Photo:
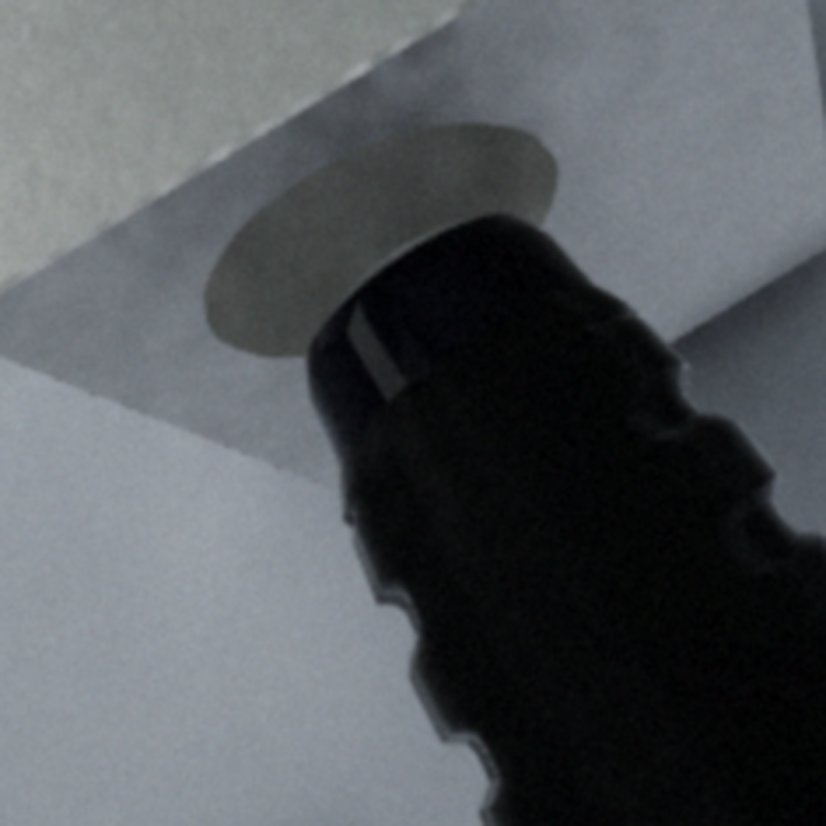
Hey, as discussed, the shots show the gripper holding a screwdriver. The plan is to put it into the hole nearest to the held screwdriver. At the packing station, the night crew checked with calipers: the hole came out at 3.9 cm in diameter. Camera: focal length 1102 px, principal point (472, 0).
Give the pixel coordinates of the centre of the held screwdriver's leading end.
(404, 274)
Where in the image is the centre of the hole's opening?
(390, 249)
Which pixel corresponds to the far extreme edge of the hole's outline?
(423, 322)
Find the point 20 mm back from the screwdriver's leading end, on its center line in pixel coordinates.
(520, 453)
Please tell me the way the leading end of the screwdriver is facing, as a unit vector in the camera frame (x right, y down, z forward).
[-0.55, -0.68, 0.48]
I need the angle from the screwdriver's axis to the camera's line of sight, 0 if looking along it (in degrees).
70°
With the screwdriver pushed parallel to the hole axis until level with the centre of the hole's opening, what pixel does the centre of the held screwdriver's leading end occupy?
(386, 232)
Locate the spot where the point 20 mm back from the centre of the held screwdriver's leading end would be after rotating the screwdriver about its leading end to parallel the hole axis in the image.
(490, 464)
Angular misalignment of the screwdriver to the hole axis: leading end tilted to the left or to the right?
Left
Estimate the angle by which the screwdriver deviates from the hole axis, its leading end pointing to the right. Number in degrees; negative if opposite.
-8
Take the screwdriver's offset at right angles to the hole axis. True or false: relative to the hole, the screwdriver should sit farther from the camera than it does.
True
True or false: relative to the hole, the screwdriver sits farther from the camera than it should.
False
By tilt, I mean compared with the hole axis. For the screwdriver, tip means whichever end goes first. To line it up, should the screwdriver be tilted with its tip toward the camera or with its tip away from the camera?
Tilt it 7° with its tip away from the camera.
